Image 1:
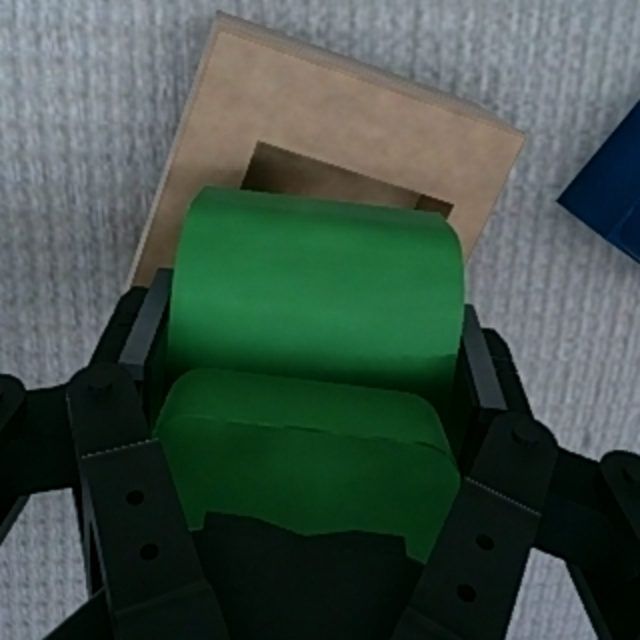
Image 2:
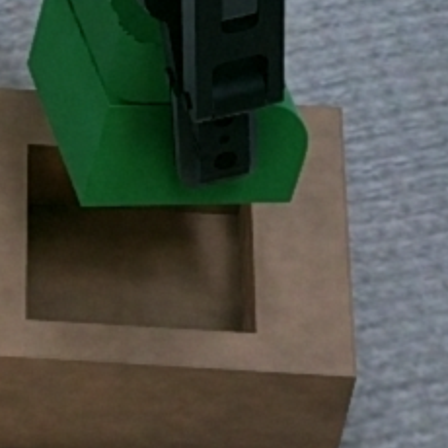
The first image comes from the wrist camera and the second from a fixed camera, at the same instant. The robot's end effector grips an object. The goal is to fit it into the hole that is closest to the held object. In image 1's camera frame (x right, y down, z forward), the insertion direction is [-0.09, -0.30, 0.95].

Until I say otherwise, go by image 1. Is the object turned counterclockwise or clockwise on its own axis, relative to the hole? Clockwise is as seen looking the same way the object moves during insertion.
Counterclockwise
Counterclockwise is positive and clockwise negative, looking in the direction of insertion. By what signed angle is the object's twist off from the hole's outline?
+13.5°
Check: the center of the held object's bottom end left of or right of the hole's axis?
Left
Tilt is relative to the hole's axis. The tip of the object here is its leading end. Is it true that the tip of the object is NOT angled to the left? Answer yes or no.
yes
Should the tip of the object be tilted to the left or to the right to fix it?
The tip should be tilted to the left.
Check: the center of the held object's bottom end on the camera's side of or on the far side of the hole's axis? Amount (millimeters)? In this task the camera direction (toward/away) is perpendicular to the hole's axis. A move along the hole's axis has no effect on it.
Camera's side, 6.5 mm
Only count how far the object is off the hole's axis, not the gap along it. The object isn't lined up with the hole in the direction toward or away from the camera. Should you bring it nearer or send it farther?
Farther
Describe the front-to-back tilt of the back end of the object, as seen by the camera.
Leaning toward the camera
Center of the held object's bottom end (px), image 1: [307, 312]
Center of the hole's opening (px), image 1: [320, 266]
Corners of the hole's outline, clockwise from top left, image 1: [257, 140], [454, 204], [375, 376], [189, 326]
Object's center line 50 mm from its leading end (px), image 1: [308, 402]
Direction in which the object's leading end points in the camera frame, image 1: [0.04, -0.14, 0.99]
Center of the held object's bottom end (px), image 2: [156, 132]
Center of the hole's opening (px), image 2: [139, 236]
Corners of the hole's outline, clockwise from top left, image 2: [27, 143], [250, 156], [256, 333], [25, 319]
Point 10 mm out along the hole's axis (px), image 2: [143, 215]
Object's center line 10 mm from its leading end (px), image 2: [164, 105]
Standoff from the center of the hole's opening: 36.0 mm
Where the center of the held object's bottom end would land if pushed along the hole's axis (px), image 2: [143, 211]
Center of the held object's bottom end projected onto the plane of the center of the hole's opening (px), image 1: [293, 254]
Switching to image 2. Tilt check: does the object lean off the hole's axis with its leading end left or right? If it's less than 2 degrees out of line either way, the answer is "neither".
Left
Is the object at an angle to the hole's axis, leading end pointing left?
Yes
